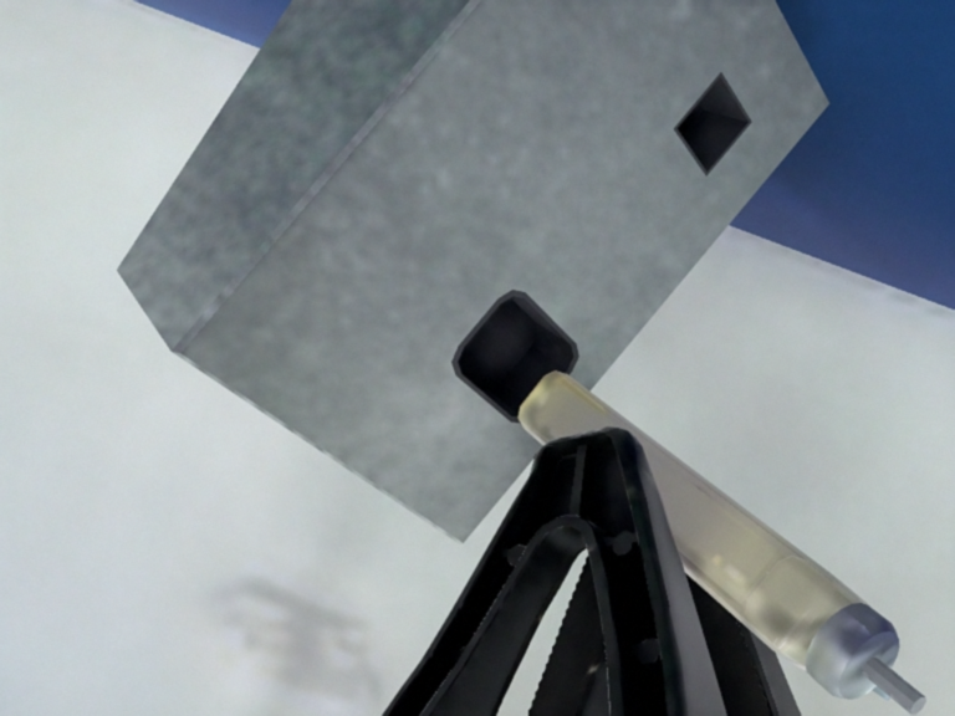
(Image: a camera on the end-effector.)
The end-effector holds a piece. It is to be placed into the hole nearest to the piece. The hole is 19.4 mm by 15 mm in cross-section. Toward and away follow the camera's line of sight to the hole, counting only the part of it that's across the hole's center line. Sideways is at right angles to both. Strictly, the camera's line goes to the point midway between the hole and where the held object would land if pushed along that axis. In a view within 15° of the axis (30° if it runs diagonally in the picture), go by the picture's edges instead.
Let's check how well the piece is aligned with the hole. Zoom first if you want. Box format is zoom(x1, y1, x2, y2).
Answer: zoom(330, 220, 770, 660)
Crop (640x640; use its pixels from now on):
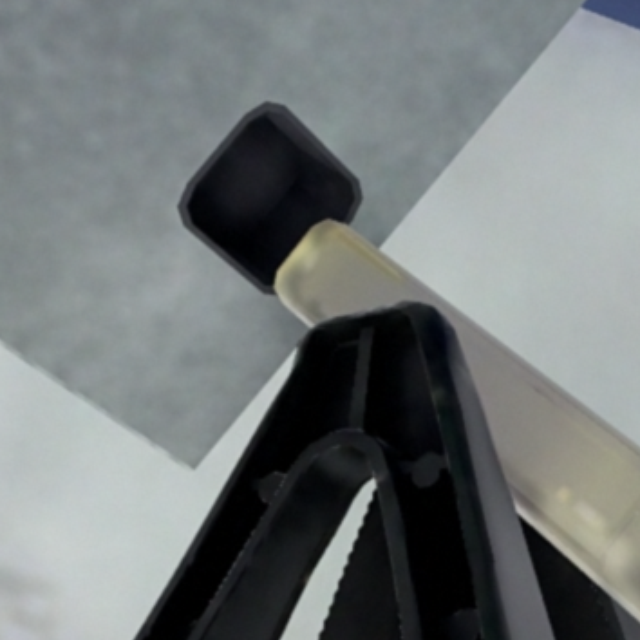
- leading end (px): x=329, y=274
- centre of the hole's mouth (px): x=273, y=202
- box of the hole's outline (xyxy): [175, 98, 365, 298]
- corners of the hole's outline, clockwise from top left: x=268, y=98, x=365, y=195, x=279, y=298, x=175, y=209
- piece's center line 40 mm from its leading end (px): x=595, y=492
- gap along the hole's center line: 11 mm
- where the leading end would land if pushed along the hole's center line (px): x=271, y=230
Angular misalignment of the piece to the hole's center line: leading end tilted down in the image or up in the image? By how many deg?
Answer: up, 1°
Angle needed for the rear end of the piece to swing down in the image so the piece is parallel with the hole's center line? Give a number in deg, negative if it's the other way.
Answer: -1
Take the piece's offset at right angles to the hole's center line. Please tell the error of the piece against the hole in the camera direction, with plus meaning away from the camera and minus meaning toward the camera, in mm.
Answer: +2 mm
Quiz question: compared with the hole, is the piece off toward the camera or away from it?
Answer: Away from it
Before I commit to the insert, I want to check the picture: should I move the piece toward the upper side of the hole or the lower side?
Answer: Move it toward the upper side in the picture.
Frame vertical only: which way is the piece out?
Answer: Toward the bottom
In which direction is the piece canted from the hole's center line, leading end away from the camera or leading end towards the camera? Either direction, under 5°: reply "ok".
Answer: ok
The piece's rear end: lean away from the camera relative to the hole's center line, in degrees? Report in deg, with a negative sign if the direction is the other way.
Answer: -1
